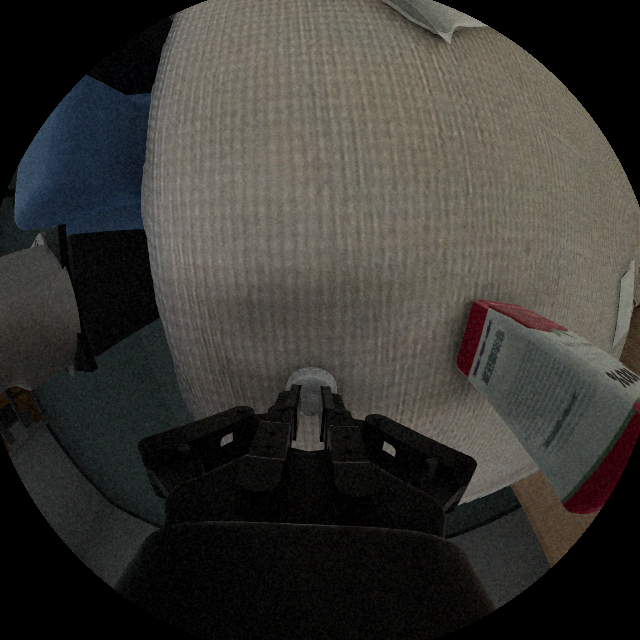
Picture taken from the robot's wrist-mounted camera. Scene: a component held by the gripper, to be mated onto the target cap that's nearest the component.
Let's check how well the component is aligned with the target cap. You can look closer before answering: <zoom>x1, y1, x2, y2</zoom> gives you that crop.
<zoom>250, 330, 360, 440</zoom>
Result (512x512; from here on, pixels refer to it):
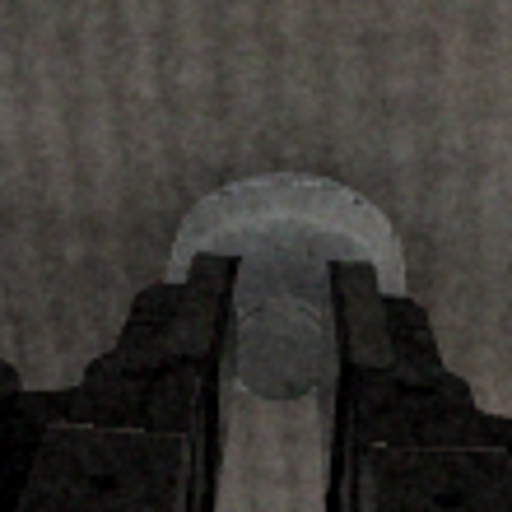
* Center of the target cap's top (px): (283, 315)
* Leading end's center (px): (281, 333)
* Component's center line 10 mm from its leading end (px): (278, 368)
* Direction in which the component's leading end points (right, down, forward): [0.00, -0.19, 0.98]
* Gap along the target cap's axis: 4.4 mm
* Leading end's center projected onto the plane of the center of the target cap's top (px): (282, 315)
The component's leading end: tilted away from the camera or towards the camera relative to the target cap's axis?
Away
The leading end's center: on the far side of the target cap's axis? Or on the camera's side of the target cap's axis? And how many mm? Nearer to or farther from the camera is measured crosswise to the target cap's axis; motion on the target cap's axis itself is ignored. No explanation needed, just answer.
0.1 mm to the camera's side
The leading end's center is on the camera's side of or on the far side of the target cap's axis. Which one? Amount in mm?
0.1 mm to the camera's side
